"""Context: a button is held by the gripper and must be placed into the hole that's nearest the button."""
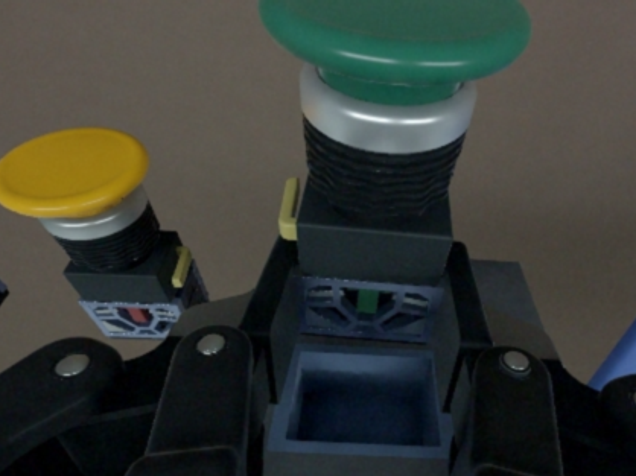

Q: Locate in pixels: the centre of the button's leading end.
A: [365, 309]
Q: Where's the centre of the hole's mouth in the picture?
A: [365, 395]
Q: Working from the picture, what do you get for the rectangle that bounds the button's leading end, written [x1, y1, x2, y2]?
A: [298, 275, 427, 346]
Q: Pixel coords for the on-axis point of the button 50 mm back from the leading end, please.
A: [381, 156]
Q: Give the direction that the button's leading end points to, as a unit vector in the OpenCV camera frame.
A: [-0.07, 0.63, 0.78]
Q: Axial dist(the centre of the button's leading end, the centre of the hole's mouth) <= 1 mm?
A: no
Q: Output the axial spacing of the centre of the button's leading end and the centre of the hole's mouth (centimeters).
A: 1.69 cm
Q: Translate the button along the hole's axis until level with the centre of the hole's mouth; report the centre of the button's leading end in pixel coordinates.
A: [362, 345]
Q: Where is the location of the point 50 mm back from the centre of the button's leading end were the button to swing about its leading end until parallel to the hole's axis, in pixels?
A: [381, 141]
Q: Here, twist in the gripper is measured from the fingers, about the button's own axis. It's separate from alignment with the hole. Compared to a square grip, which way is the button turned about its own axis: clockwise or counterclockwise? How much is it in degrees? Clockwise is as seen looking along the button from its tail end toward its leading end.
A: 0°
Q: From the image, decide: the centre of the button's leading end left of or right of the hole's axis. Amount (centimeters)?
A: left, 0.23 cm
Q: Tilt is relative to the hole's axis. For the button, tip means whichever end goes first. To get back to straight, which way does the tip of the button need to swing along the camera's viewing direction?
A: Toward the camera
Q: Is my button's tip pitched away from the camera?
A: Yes.
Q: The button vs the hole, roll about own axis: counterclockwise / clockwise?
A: clockwise
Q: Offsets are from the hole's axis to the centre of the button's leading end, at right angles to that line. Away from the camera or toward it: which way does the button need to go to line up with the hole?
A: toward
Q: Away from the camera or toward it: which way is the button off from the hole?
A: away
